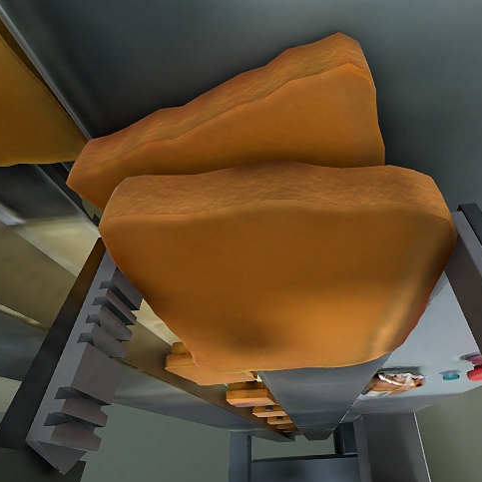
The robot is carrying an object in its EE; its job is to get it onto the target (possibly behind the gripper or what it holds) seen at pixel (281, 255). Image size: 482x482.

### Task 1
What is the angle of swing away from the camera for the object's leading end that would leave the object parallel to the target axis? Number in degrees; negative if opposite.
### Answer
-4

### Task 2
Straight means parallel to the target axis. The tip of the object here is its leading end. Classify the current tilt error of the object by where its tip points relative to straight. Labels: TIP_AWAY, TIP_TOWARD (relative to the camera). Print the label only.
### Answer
TIP_AWAY

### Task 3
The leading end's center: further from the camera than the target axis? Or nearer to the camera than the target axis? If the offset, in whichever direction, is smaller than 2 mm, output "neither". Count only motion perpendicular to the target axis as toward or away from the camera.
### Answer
Further
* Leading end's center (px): (292, 286)
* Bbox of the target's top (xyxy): [55, 43, 402, 324]
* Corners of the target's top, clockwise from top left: (55, 182), (384, 43), (402, 294), (246, 324)
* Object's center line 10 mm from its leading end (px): (293, 312)
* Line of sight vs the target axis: 55°
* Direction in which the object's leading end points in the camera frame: [-0.05, -0.84, 0.54]
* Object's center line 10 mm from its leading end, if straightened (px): (293, 313)
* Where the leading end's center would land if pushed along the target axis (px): (291, 271)
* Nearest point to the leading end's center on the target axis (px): (281, 270)
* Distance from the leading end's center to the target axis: 10.1 mm
